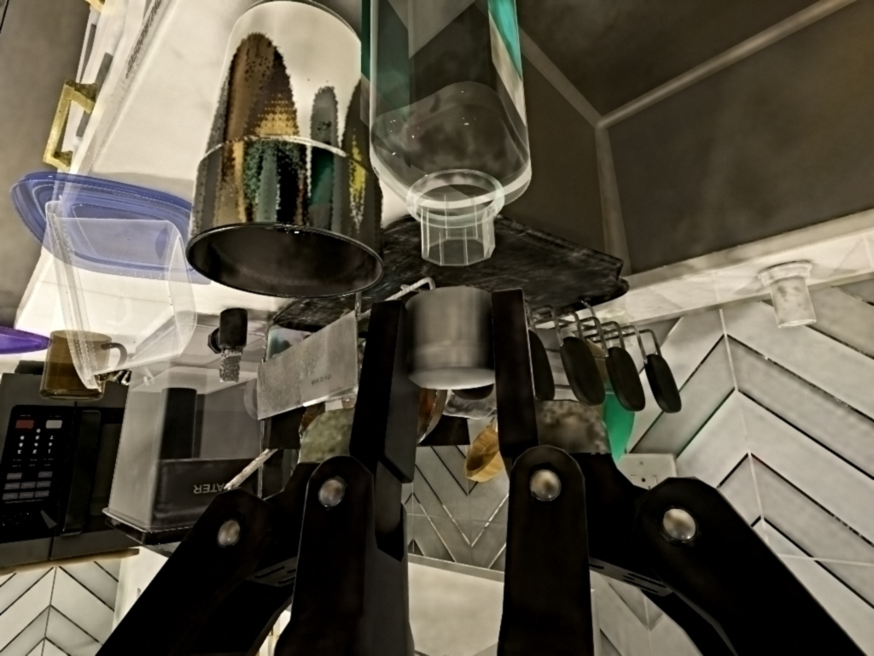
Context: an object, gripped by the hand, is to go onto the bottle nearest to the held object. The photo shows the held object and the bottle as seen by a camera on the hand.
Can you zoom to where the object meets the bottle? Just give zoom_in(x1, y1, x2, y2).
zoom_in(340, 180, 580, 420)
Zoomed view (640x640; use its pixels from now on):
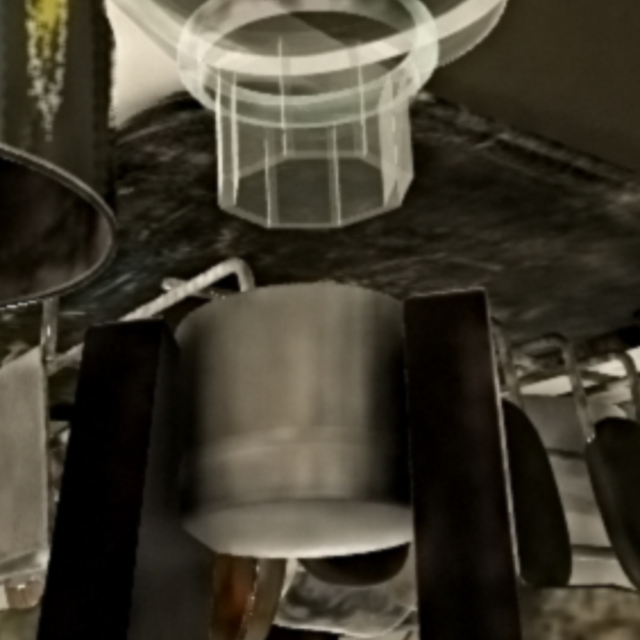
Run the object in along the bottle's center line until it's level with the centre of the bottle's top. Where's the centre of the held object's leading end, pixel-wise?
(293, 221)
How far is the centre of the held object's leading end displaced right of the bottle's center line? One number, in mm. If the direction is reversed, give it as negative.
-2.0
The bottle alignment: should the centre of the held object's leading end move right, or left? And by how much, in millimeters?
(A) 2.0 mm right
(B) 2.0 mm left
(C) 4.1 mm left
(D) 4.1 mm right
A
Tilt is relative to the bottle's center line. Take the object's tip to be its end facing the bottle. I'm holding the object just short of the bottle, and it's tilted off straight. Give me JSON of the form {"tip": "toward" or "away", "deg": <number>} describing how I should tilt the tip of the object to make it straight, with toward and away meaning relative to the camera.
{"tip": "toward", "deg": 5}
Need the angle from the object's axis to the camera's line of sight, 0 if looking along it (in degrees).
68
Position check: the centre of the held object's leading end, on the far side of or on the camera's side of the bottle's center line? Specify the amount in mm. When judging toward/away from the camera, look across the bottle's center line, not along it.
6.2 mm to the far side
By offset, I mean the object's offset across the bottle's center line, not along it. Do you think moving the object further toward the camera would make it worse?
No
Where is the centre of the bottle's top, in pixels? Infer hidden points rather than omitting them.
(313, 193)
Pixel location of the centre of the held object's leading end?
(298, 333)
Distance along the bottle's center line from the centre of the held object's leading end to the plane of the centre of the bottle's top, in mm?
11.3 mm
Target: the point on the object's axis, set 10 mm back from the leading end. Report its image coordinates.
(302, 436)
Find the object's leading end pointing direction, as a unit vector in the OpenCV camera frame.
[-0.03, -0.94, 0.34]
